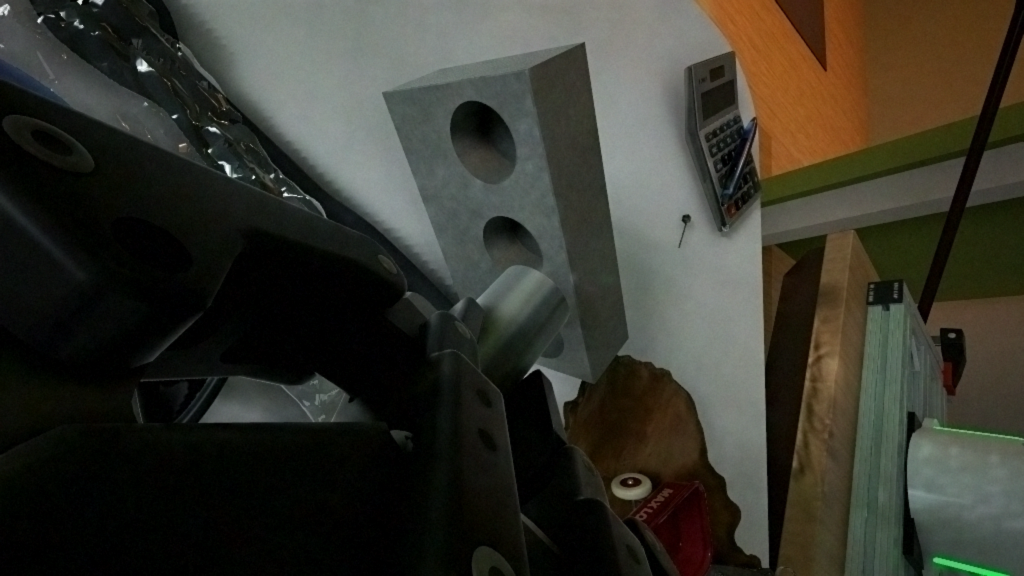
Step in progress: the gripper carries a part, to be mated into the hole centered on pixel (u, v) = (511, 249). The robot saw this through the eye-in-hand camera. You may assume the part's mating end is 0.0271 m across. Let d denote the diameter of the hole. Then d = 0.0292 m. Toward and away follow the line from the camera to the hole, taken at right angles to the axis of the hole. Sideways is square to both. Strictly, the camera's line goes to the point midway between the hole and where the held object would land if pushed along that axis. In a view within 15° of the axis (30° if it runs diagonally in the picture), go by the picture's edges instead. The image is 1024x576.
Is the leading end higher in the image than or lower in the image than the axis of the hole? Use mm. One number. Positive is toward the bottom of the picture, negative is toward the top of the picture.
18
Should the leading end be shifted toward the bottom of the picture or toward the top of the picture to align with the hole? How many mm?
Up, 18 mm
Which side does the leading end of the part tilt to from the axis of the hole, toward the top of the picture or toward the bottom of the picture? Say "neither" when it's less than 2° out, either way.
Up
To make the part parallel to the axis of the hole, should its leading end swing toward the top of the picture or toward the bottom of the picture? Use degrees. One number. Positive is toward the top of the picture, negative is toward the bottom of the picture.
-4.4
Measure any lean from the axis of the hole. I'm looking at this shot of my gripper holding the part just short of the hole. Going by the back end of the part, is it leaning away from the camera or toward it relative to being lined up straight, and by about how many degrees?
Away from the camera, 5.2°
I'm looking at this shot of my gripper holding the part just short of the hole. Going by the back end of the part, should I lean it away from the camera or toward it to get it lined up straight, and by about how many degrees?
Toward the camera, 5.2°
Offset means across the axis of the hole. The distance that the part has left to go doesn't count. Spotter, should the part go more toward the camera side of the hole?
No
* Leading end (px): (536, 295)
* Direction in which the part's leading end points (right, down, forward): [0.58, -0.64, 0.50]
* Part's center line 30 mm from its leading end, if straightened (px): (480, 350)
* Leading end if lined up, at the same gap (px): (483, 273)
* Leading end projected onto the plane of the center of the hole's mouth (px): (564, 267)
